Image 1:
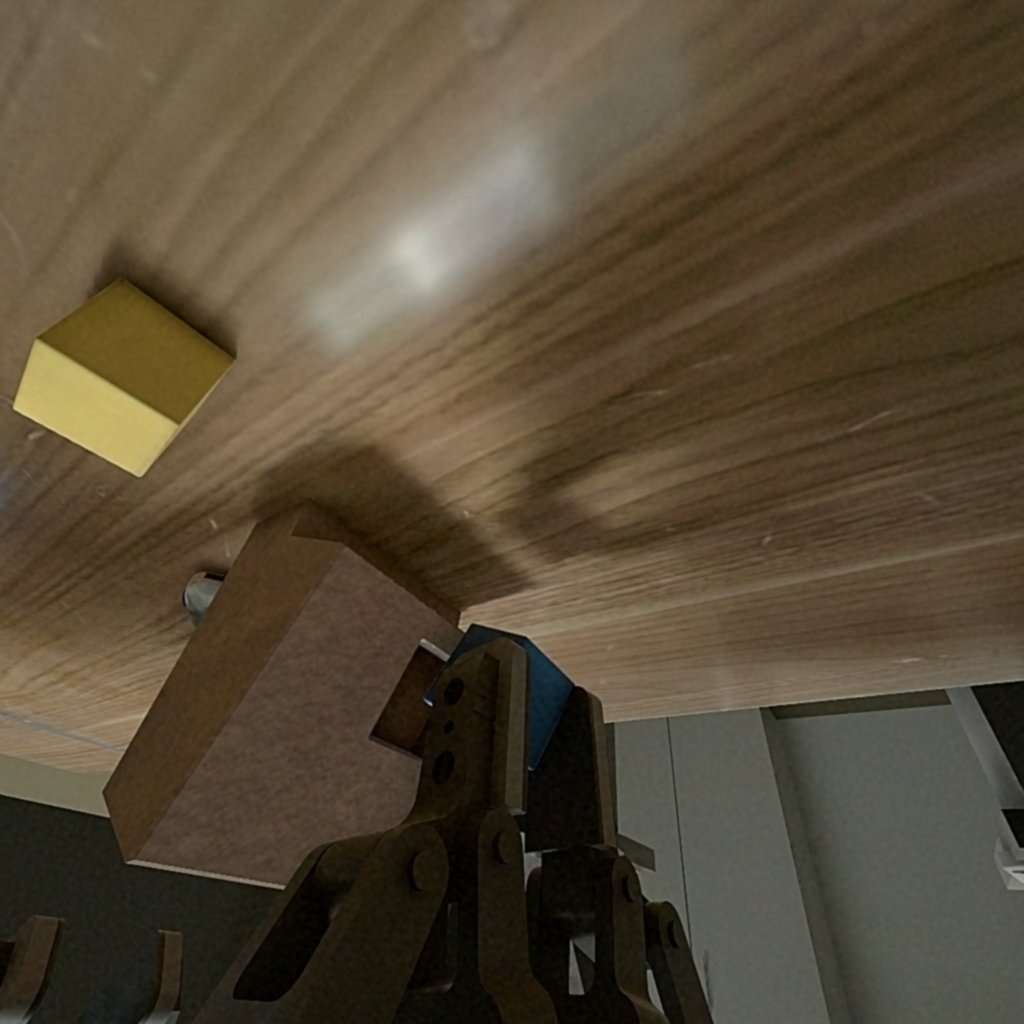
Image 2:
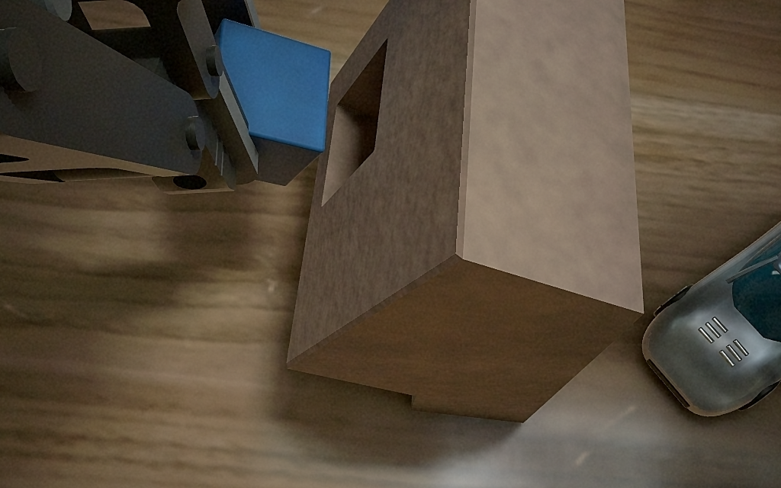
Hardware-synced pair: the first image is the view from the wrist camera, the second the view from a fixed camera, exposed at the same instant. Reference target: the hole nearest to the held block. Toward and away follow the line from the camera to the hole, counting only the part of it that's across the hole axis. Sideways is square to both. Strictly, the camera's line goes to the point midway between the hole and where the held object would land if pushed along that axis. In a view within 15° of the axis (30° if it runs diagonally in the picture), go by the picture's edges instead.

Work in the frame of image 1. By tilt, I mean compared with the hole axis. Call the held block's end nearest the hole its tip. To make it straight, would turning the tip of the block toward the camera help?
Yes

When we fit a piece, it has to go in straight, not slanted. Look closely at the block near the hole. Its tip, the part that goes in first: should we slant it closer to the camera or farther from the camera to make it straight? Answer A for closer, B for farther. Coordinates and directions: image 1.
A

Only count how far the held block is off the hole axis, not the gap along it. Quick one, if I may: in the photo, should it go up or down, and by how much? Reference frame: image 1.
Down, 11.0 mm

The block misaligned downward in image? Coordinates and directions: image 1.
No

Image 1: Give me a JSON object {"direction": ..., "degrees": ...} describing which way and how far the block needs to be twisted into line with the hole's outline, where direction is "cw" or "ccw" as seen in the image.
{"direction": "ccw", "degrees": 6}

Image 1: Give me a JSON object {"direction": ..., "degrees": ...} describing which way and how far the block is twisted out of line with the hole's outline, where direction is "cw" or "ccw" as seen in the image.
{"direction": "cw", "degrees": 6}

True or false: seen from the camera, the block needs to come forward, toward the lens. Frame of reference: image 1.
True

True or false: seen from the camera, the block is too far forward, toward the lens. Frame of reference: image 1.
False
